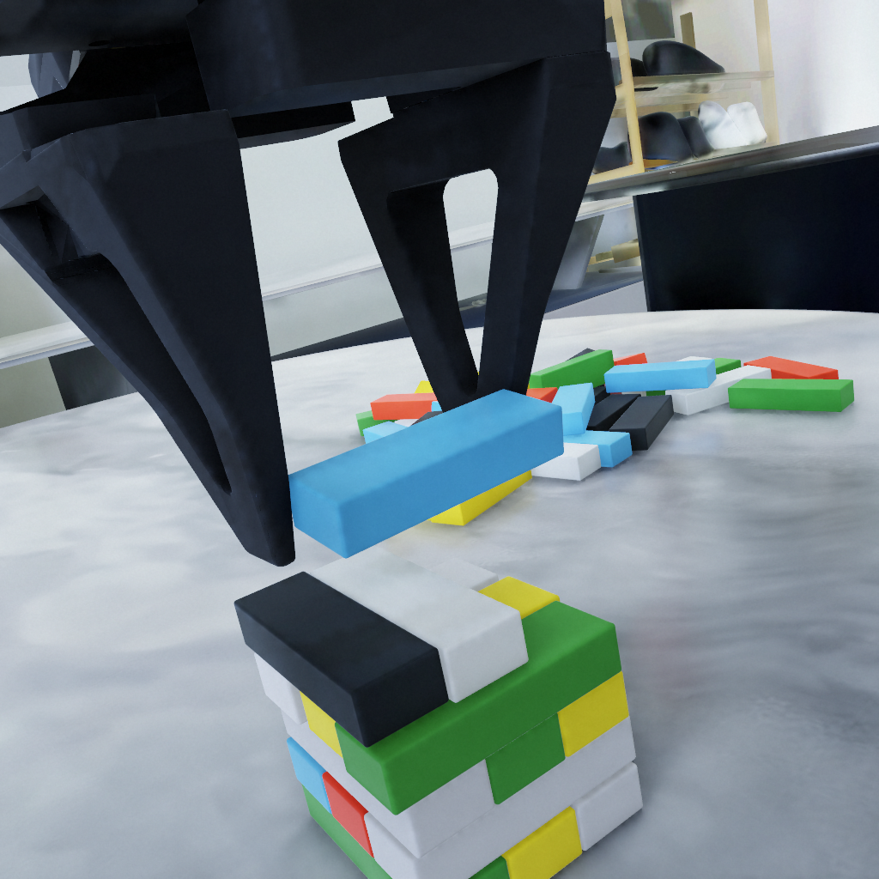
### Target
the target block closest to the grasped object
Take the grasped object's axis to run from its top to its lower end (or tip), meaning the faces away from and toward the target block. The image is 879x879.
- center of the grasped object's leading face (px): [436, 489]
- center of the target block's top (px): [497, 603]
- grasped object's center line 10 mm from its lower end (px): [430, 439]
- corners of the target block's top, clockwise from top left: [433, 612], [508, 573], [561, 594], [484, 637]
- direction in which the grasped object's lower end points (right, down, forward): [0.10, 0.91, 0.39]
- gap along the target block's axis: 2.9 cm
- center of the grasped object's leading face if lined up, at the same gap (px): [471, 469]
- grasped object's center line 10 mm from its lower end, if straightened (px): [426, 437]
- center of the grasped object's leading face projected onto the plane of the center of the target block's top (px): [465, 628]
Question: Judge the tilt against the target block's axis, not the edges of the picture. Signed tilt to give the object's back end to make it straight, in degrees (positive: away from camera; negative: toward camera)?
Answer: +8°
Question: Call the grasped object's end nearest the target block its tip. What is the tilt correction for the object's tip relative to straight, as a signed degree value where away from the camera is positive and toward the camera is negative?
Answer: -8°
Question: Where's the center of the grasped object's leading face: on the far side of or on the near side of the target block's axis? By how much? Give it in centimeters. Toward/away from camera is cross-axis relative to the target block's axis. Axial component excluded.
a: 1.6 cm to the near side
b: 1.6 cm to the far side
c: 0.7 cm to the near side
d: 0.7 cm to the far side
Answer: c
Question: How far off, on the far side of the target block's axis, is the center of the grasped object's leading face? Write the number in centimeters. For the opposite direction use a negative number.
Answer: -0.7
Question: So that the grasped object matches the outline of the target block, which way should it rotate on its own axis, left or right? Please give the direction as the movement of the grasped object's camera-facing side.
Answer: left
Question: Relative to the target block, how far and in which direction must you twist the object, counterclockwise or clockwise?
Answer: Twist it 3° clockwise.
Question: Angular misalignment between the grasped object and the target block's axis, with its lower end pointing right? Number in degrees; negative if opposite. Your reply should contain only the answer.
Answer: -5
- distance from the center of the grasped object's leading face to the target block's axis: 1.0 cm
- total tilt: 9°
